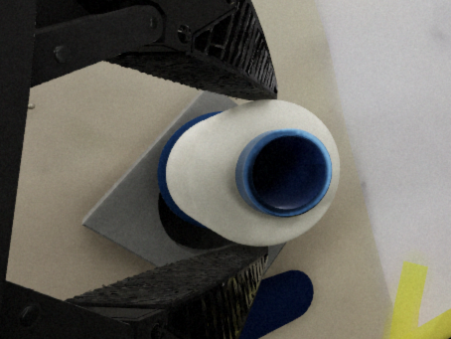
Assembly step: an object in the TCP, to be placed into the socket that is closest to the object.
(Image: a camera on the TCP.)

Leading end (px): [223, 169]
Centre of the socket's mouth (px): [224, 197]
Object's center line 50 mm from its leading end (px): [246, 169]
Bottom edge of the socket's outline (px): [220, 257]
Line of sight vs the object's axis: 10.0°
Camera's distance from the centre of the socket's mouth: 29.0 cm
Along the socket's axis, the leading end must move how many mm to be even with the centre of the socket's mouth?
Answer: Unclear when looking along the axis: about 0 to 27 mm. A look from the side would help.
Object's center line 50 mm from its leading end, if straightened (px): [248, 170]
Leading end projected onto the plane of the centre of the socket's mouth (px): [220, 169]
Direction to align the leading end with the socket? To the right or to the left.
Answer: Right
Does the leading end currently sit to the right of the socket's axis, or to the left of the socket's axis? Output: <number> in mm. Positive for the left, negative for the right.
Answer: 2.6
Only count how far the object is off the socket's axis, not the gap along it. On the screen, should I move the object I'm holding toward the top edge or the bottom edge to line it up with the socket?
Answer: bottom
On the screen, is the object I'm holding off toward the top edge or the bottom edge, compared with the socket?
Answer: top
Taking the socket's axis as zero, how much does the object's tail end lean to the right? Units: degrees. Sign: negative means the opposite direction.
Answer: -1.0
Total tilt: 1.0°
